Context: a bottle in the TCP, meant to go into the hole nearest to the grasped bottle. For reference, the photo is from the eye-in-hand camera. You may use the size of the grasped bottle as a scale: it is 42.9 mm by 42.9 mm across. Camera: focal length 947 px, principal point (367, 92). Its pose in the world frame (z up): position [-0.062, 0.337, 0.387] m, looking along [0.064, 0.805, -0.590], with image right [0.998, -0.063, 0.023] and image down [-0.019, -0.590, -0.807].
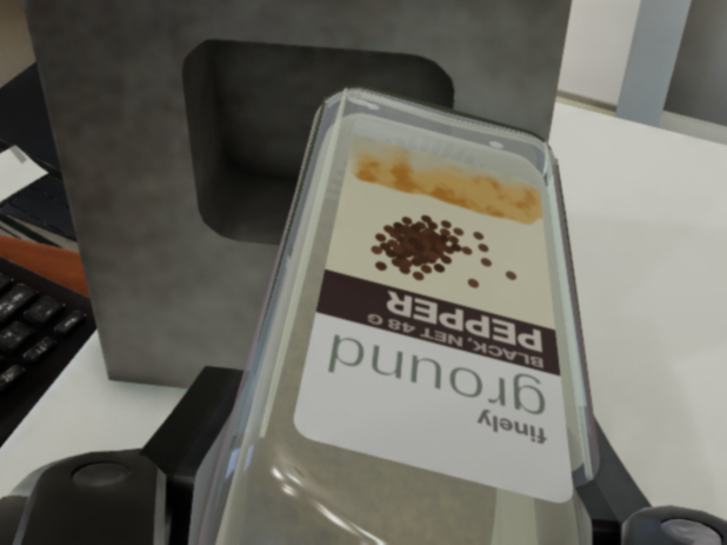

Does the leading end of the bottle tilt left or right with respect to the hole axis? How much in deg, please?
0°

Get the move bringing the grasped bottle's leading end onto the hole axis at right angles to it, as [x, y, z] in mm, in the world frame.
[-17.9, 3.2, 6.2]

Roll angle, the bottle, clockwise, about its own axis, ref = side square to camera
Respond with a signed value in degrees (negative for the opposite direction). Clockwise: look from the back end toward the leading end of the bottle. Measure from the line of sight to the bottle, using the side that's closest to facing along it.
12

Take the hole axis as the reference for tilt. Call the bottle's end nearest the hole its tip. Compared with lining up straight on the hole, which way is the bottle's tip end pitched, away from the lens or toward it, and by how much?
Away from the lens, 7°

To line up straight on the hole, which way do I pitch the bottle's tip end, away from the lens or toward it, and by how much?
Toward the lens, 7°

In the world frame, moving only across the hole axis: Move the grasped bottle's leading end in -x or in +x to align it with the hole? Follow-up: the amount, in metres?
0.018 m -x

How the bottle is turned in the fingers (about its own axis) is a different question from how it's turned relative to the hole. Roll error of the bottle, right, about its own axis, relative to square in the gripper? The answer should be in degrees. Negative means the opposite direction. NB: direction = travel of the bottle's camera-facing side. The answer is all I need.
12

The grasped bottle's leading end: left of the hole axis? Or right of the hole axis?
right

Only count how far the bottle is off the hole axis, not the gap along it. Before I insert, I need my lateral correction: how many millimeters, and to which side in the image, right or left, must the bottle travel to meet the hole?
19 mm, left

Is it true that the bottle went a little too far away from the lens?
Yes

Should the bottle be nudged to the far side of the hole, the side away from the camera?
No

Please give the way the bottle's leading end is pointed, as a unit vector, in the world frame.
[0.16, 0.98, -0.13]

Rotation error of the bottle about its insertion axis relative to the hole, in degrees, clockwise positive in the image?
+13
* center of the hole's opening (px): (318, 156)
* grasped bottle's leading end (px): (415, 200)
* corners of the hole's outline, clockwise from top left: (177, 35), (458, 57), (440, 260), (201, 237)
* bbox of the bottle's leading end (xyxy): [279, 71, 566, 313]
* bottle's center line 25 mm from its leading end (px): (406, 291)
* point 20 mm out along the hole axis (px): (299, 233)
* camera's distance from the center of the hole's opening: 17.2 cm
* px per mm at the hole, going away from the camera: 4.2
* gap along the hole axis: 0.003 m
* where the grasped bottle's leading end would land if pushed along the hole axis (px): (416, 190)
